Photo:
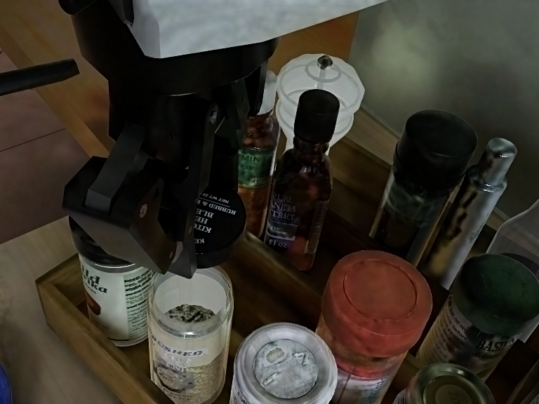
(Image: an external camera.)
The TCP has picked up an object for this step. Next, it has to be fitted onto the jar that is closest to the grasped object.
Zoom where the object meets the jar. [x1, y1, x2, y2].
[60, 184, 280, 404]
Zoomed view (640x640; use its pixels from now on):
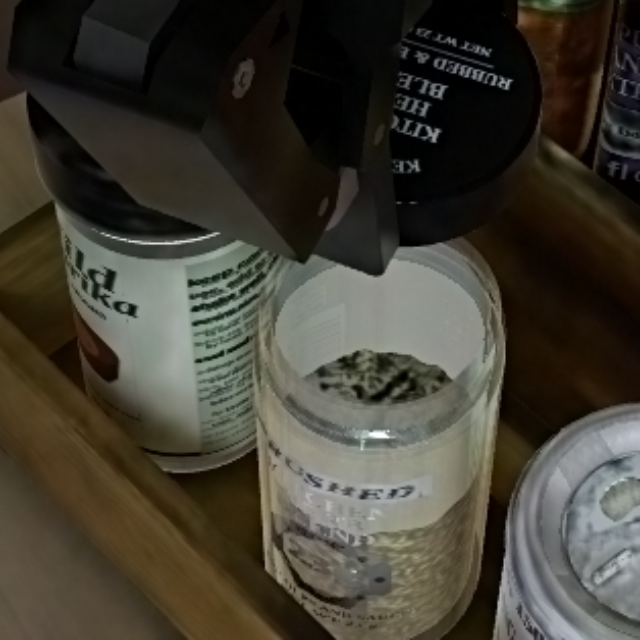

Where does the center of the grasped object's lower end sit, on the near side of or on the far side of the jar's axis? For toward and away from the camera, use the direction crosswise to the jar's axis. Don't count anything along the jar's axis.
far side

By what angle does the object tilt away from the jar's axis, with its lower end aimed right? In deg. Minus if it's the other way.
0

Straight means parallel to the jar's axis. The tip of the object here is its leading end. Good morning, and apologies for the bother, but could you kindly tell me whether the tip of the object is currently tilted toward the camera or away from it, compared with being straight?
Away

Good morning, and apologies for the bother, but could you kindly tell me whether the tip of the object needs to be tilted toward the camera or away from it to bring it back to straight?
Toward
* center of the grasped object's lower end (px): (403, 130)
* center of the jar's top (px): (381, 306)
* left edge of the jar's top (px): (258, 304)
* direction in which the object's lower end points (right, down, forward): [-0.11, 0.59, 0.80]

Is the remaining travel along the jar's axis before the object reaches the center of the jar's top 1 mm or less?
no
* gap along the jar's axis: 24 mm
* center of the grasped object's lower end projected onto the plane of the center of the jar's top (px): (399, 213)
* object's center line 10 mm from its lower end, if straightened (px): (404, 93)
